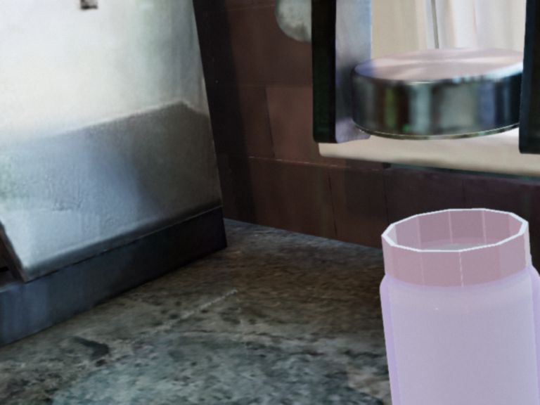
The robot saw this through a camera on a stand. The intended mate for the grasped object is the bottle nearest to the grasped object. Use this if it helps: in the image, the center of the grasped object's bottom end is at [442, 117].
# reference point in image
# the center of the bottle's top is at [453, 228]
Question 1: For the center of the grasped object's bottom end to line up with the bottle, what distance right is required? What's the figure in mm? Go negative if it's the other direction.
0.3

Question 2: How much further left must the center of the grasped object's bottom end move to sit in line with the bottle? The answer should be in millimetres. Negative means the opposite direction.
-0.3

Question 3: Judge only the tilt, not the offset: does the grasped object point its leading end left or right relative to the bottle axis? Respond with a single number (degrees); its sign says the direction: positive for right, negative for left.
-3

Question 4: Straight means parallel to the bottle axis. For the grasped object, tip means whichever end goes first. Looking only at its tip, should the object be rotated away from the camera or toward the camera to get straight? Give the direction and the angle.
Toward the camera, 4°

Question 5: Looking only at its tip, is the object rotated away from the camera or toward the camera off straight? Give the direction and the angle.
Away from the camera, 4°

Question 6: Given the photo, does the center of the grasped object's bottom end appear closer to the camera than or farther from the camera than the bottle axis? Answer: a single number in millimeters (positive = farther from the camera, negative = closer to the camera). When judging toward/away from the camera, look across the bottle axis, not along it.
-9.6

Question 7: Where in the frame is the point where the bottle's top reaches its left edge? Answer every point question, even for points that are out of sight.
[382, 234]

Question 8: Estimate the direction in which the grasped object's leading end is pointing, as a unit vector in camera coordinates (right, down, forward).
[0.10, 0.94, 0.32]

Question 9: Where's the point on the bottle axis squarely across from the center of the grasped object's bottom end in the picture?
[443, 111]

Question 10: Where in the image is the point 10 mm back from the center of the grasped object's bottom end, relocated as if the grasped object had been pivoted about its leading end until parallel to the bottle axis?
[439, 77]
